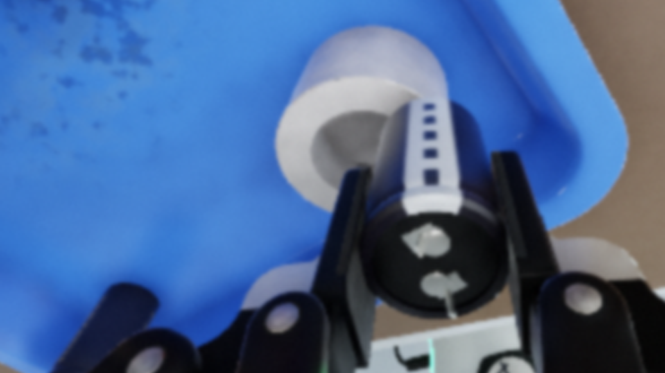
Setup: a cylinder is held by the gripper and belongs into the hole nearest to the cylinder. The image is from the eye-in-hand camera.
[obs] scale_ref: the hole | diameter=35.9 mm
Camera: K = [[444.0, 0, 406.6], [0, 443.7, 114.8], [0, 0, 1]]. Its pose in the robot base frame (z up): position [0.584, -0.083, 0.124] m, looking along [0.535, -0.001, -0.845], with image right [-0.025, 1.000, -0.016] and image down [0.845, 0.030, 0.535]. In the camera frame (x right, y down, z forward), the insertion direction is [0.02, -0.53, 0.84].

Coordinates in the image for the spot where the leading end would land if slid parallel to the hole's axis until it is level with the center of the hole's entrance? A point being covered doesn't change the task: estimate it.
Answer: (430,127)
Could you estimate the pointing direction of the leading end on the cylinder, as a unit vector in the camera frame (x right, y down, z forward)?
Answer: [0.04, -0.39, 0.92]
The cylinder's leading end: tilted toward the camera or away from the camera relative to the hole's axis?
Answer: Away
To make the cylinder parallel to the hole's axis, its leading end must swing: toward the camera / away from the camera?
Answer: Toward
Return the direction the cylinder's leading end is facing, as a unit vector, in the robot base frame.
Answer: [0.16, 0.02, -0.99]
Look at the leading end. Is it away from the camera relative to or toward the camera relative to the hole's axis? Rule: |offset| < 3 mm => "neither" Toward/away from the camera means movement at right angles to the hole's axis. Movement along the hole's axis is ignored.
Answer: Toward
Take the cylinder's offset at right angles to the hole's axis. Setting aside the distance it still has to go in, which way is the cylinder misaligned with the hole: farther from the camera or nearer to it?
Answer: Nearer
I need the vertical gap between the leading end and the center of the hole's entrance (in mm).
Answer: 8.3 mm
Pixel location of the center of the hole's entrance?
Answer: (365,156)
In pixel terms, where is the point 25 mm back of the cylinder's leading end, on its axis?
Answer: (432,188)
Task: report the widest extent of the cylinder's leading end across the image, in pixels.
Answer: 102 px
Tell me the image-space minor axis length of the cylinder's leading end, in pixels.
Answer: 90 px
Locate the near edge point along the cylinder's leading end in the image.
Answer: (436,95)
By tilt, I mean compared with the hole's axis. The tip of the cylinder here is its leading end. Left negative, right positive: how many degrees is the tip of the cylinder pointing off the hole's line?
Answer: 2°
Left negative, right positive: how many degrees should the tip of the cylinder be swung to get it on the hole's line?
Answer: -2°
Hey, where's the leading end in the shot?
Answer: (431,143)
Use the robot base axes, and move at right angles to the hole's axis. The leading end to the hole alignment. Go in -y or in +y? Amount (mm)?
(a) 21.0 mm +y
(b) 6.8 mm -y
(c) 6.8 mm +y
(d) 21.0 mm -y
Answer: d
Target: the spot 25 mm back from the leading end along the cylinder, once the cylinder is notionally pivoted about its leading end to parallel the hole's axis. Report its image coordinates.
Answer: (434,201)
